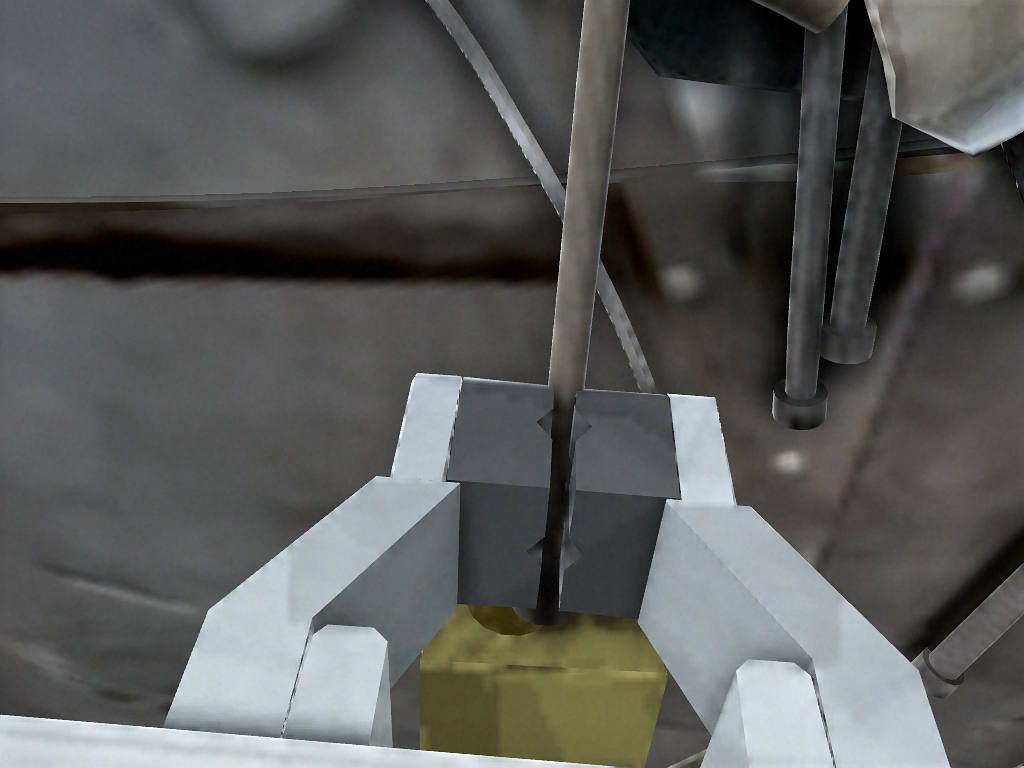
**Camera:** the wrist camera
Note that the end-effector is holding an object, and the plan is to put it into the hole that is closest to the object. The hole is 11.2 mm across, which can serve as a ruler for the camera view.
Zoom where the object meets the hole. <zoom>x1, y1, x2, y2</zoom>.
<zoom>360, 388, 740, 768</zoom>
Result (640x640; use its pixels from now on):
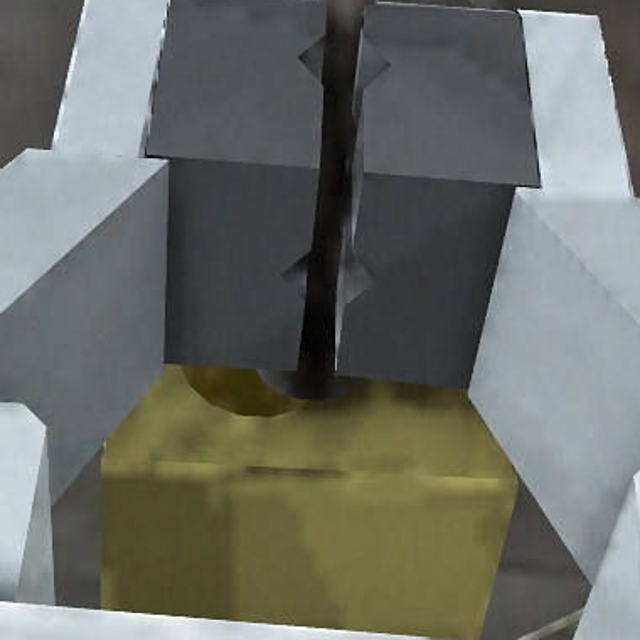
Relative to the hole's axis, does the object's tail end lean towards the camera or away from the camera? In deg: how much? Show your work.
If it were straight, the object would be seen about 40° from end-on
It's seen about 49° from end-on
Its tail end leans 49 - 40 = 9° away from the camera, so its leading end points towards the camera
Answer: away, 9°
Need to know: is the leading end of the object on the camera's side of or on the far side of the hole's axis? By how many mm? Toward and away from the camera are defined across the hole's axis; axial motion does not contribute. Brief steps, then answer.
Leading end at (308, 362), hole at (256, 354)
Gap along the axis ≈ 3.6 mm
Pushed straight in, it lands at (304, 395)
Its miss has a component of 35.4 px towards the camera
Scale that way ≈ 10.88 px/mm
Offset = 35.4 / 10.88 = 3.3 mm
Answer: camera's side, 3.3 mm
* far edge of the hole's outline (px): (263, 296)
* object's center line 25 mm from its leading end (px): (341, 55)
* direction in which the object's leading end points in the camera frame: [-0.07, 0.88, 0.47]
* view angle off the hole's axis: 41°
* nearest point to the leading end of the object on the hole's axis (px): (259, 321)
